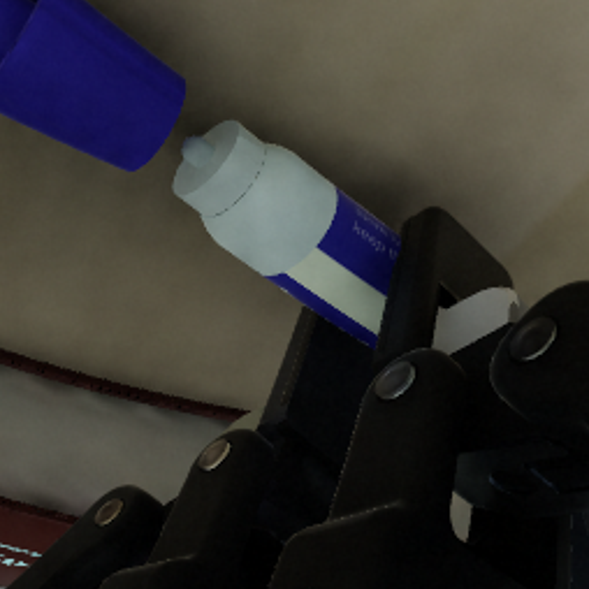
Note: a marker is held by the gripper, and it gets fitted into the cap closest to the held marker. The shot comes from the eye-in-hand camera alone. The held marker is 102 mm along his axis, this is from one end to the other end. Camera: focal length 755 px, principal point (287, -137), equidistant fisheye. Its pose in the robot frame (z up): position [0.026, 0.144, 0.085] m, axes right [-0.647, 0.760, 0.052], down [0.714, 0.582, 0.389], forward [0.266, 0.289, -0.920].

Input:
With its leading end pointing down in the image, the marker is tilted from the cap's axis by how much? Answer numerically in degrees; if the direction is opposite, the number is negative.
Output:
-10

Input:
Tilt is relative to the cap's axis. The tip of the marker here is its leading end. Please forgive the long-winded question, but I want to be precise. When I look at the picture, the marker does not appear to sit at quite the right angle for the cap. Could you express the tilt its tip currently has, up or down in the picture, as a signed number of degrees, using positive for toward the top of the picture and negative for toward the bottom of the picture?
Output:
+10°

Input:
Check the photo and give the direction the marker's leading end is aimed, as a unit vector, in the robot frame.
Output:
[-0.10, -0.98, -0.15]

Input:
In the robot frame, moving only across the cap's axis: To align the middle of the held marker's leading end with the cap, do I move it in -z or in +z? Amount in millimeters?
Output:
+z, 0.2 mm

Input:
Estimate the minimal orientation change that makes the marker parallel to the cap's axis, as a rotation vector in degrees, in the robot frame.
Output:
[-8, 0, 6]

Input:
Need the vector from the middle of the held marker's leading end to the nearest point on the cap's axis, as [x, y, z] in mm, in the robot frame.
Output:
[-0.1, 0.0, 0.2]
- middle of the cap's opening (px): (152, 122)
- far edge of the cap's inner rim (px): (138, 114)
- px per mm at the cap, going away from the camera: 2.5
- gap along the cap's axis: 5.4 mm
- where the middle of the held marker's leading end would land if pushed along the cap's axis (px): (152, 122)
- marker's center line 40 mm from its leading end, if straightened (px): (391, 247)
